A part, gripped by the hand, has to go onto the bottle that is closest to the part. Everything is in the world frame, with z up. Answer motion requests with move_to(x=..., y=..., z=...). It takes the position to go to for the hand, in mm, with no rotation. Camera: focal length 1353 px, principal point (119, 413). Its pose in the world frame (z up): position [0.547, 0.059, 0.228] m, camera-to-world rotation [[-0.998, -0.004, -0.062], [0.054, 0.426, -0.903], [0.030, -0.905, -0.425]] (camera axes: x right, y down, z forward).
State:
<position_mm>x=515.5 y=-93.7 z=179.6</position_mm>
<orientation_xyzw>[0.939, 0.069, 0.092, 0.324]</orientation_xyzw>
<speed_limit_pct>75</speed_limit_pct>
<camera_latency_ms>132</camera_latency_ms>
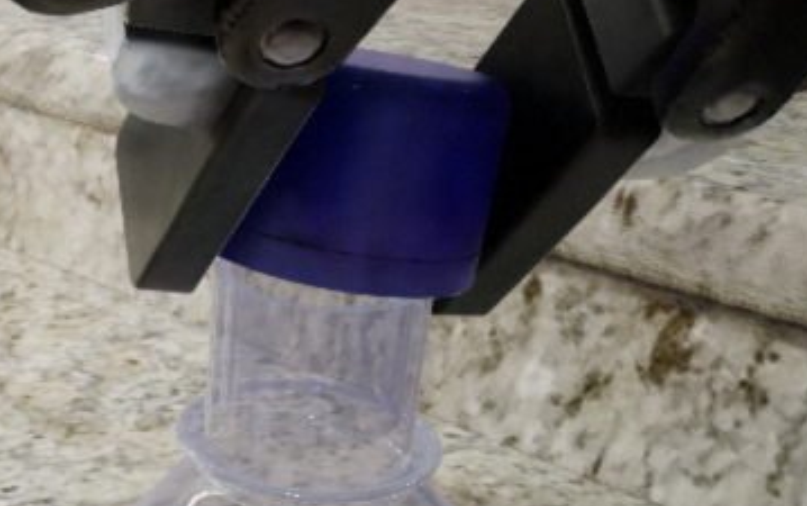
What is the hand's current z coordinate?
179.6 mm
